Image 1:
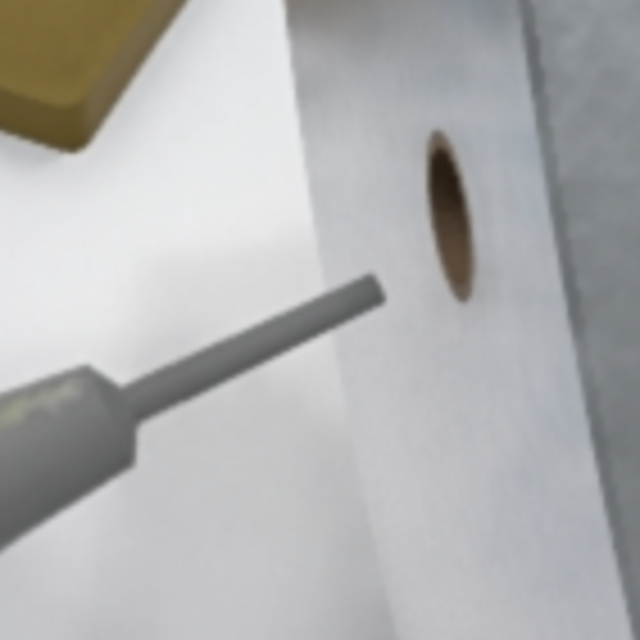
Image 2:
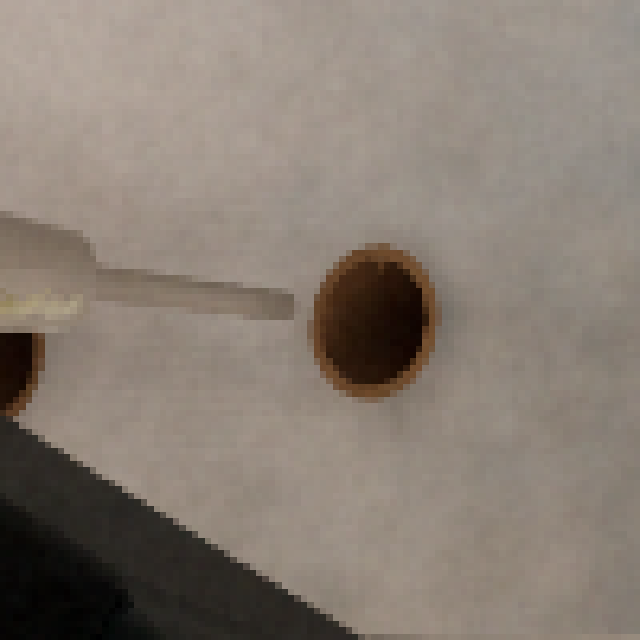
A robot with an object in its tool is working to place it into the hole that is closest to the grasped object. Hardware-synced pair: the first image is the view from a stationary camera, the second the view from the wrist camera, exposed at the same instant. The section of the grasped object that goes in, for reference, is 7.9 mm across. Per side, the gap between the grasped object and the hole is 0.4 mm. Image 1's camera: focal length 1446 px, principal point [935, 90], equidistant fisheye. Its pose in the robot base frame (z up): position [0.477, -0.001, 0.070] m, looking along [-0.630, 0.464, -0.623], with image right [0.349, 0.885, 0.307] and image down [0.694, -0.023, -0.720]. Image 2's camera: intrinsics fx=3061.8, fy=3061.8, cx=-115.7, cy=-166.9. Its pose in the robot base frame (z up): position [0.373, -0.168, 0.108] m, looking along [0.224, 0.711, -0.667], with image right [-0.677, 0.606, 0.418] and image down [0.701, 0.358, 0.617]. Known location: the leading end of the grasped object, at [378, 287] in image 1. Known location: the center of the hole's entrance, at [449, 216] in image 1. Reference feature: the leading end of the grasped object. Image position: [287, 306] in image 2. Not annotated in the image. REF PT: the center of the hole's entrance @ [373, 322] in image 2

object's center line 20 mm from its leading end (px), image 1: [77, 430]
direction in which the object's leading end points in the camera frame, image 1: [0.74, -0.36, 0.57]
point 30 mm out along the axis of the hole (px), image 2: [86, 247]
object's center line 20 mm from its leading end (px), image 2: [41, 277]
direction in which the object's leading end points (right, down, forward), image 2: [0.86, 0.17, 0.49]
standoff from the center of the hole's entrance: 4.9 mm
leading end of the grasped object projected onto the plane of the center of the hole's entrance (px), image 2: [330, 317]
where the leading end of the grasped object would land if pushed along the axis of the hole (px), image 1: [456, 274]
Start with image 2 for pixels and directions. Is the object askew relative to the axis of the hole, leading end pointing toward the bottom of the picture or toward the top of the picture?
up
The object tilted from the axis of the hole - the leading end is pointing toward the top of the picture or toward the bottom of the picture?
up
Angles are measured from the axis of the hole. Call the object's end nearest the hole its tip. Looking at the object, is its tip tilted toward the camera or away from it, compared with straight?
toward
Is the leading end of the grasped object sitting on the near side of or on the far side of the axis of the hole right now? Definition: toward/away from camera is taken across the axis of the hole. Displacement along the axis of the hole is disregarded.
far side
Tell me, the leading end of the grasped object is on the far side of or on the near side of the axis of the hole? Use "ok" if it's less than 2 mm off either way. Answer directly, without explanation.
far side
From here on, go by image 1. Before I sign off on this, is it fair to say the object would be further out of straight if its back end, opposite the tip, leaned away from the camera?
No
